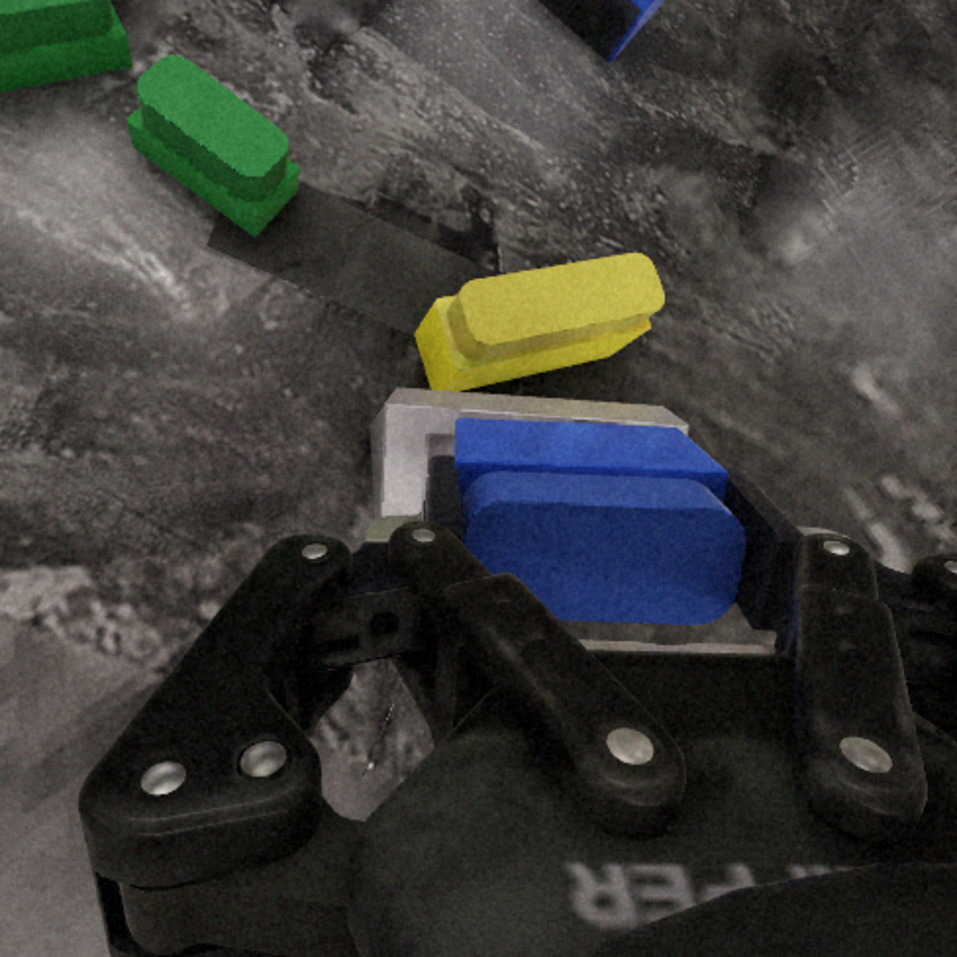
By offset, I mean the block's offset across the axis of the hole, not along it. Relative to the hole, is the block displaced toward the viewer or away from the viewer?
Toward the viewer
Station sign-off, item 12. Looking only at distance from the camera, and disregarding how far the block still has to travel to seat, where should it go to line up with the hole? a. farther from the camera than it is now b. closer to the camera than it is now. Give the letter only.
a
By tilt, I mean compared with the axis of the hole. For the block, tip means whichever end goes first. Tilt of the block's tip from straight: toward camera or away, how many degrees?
Toward, 4°
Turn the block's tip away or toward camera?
away
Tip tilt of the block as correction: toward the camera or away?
As correction, the tip should be tilted 4° away from the camera.
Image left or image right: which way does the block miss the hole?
Image right
